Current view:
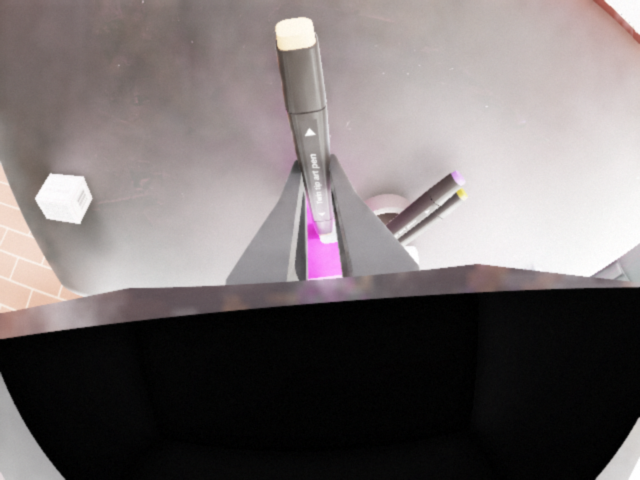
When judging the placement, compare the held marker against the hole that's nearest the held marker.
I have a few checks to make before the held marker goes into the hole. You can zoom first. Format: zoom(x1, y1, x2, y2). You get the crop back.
zoom(250, 170, 360, 280)
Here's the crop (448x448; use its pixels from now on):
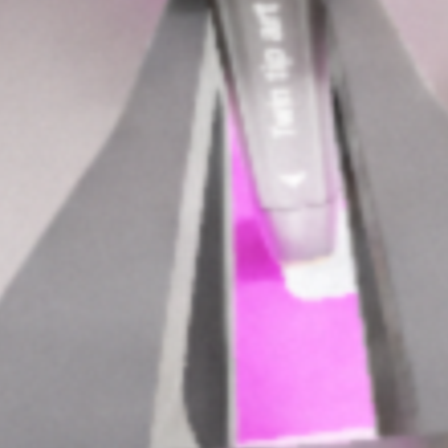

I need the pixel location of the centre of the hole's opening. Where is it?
[332, 253]

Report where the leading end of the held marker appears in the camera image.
[303, 240]

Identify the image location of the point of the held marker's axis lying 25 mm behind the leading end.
[294, 179]

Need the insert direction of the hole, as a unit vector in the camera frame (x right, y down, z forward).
[0.18, 0.55, 0.82]

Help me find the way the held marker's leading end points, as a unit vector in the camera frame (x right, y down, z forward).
[0.07, 0.34, 0.94]

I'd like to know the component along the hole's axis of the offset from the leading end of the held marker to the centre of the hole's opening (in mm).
2.5

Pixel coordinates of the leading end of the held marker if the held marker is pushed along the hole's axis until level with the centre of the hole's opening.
[305, 248]

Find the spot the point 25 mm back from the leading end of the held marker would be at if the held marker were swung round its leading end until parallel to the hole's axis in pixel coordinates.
[276, 147]

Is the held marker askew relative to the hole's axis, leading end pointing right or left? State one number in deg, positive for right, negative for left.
-3

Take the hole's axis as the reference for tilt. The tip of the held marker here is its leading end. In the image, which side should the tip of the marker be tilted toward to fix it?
Right

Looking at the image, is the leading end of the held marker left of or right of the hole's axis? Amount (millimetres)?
4.3 mm left

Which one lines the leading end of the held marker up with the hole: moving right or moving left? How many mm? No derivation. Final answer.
4.3 mm right

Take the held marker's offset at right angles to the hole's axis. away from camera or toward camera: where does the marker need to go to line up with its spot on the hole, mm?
toward camera, 2.5 mm

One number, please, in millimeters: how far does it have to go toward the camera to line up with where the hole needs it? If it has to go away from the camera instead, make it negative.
+2.5 mm

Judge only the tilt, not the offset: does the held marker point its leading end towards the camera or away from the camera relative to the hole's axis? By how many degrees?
15° away

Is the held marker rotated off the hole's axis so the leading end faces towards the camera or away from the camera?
Away

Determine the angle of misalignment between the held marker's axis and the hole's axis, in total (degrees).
15
